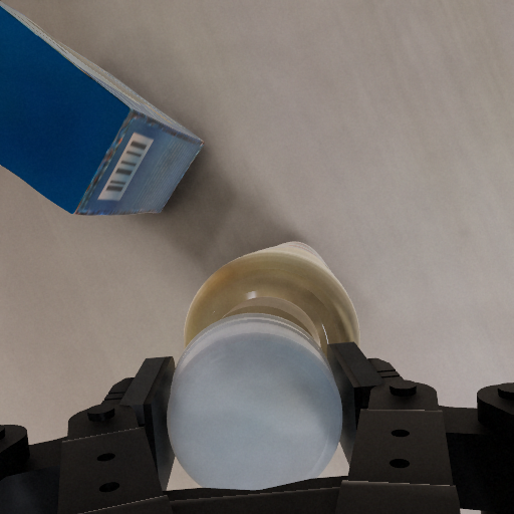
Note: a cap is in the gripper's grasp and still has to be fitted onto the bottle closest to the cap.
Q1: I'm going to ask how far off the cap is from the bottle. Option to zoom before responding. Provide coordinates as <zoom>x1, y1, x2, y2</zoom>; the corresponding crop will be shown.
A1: <zoom>110, 240, 360, 490</zoom>
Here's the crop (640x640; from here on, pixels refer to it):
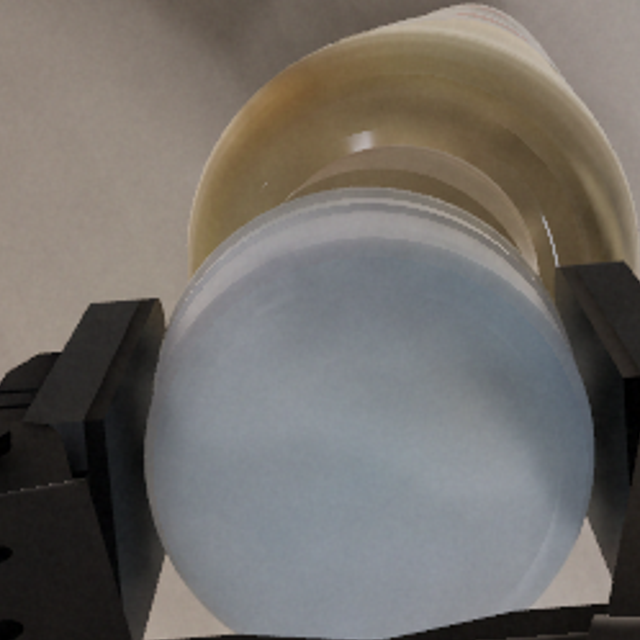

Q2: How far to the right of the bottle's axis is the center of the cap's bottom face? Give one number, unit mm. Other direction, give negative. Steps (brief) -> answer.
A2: Leading end at (365, 389), bottle at (381, 326)
Gap along the axis ≈ 18.5 mm
Pushed straight on, it lands at (382, 346)
Its miss has a component of 1.0 px to the right
Scale that way ≈ 8.97 px/mm
Offset = 1.0 / 8.97 = 0.1 mm
Answer: +0.1

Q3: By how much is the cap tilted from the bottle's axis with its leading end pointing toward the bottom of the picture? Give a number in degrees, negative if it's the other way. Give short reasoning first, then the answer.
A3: Leading end at (365, 389)
20 mm back along its center line: (371, 467)
If it were straight, that would be at (341, 449)
The difference has a component of 18.9 px toward the bottom of the picture
At about 11.45 px/mm, that's 18.9 / 11.45 = 1.7 mm
Its tail end leans asin(1.7 / 20) = 5° that way, so its leading end points toward the top of the picture
Answer: -5

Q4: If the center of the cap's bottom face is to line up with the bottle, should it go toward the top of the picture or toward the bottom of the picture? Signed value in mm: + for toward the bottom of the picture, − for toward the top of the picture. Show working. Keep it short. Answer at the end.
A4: Leading end at (365, 389), bottle at (381, 326)
Gap along the axis ≈ 18.5 mm
Pushed straight on, it lands at (382, 346)
Its miss has a component of 20.2 px toward the bottom of the picture
Scale that way ≈ 8.94 px/mm
Offset = 20.2 / 8.94 = 2.3 mm
Answer: -2.3

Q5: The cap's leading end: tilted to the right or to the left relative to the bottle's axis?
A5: Left

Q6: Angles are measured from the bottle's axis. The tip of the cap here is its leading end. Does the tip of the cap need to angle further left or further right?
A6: Further right

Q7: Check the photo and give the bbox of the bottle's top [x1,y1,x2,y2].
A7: [224, 167, 541, 482]

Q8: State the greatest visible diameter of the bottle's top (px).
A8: 320 px

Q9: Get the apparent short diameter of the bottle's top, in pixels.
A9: 310 px

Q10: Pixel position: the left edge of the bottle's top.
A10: (223, 322)

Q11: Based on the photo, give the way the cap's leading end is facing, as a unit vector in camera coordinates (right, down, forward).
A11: [-0.03, -0.12, 0.99]
